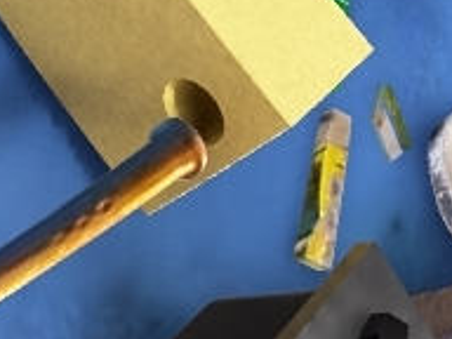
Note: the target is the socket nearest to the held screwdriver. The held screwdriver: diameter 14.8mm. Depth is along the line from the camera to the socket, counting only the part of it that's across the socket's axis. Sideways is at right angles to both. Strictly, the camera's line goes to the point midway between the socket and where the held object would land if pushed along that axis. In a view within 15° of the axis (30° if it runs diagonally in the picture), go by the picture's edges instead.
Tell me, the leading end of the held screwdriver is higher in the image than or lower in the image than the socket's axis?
lower
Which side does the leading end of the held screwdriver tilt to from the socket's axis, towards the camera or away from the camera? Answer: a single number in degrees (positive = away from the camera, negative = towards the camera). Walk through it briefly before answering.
Leading end at (190, 140)
50 mm back along its center line: (18, 261)
If it were straight, that would be at (32, 257)
The difference has a component of 16.9 px away from the camera
At about 1.84 px/mm, that's 16.9 / 1.84 = 9.2 mm
Its back end leans asin(9.2 / 50) = 11° that way, so its leading end points towards the camera
Answer: -11
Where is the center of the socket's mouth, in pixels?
(193, 112)
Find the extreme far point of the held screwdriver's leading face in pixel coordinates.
(179, 148)
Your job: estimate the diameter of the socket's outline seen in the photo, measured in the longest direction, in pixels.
77 px
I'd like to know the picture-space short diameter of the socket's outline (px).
47 px
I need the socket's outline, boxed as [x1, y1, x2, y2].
[163, 78, 224, 145]
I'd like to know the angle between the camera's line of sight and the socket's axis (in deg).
52°
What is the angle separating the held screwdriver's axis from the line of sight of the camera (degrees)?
64°
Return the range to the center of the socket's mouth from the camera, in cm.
20.6 cm
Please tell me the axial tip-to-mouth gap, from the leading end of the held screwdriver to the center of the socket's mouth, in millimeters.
7.7 mm
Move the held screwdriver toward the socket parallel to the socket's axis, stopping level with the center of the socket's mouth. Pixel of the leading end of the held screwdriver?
(211, 124)
